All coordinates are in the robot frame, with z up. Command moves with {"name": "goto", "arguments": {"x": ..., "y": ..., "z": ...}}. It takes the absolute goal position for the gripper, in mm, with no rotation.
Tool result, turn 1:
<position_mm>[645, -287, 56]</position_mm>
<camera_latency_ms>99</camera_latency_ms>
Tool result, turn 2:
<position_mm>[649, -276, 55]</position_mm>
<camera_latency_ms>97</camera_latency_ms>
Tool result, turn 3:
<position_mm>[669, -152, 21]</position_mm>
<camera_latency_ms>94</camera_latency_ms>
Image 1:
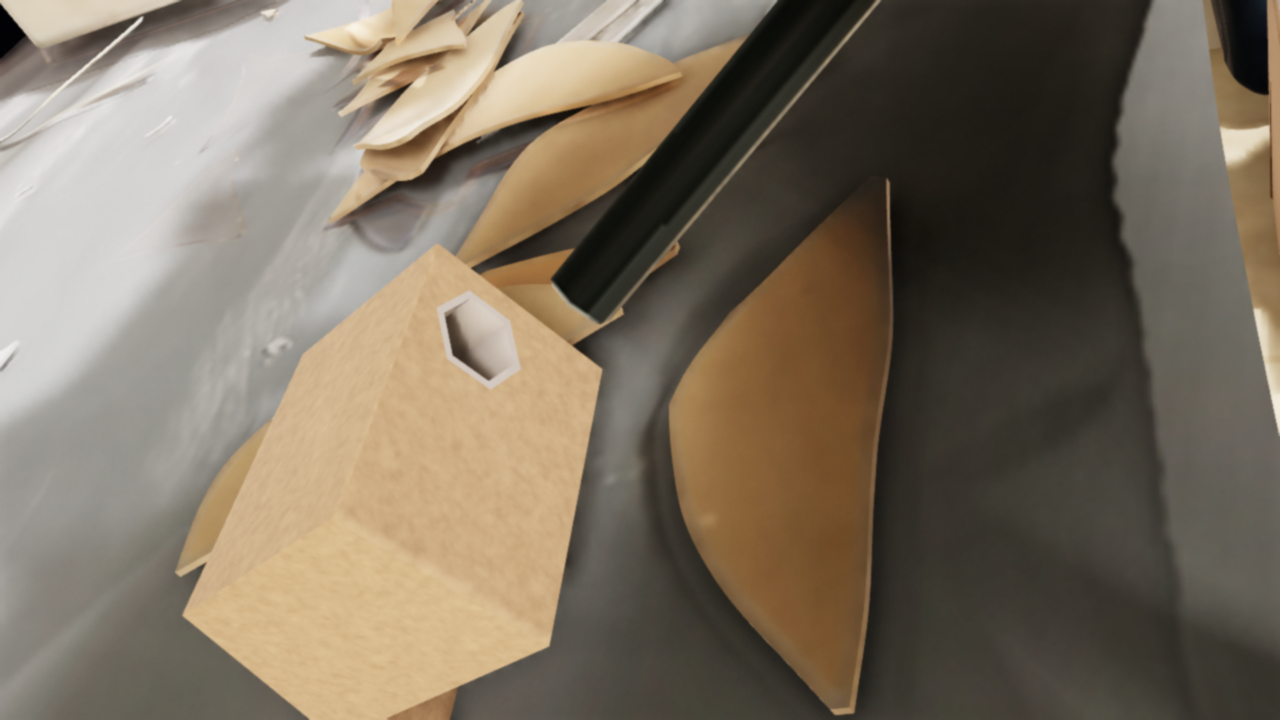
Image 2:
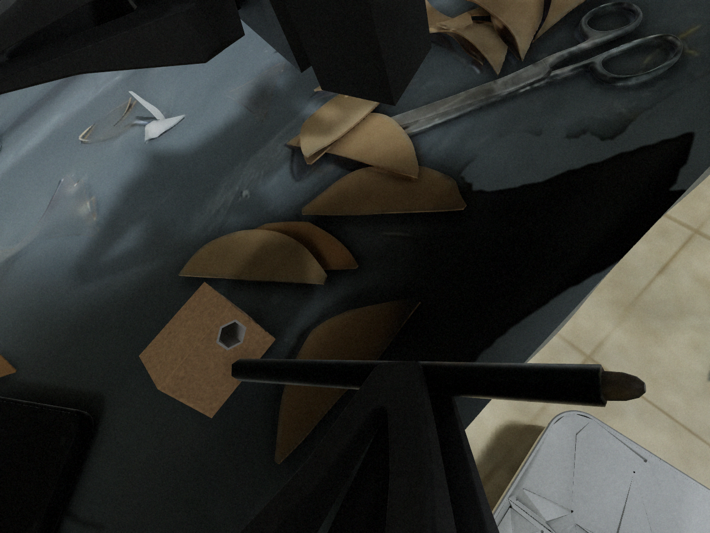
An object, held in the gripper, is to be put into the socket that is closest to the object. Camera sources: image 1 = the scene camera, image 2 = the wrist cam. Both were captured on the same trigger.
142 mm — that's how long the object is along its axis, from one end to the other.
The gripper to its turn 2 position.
{"name": "goto", "arguments": {"x": 649, "y": -276, "z": 55}}
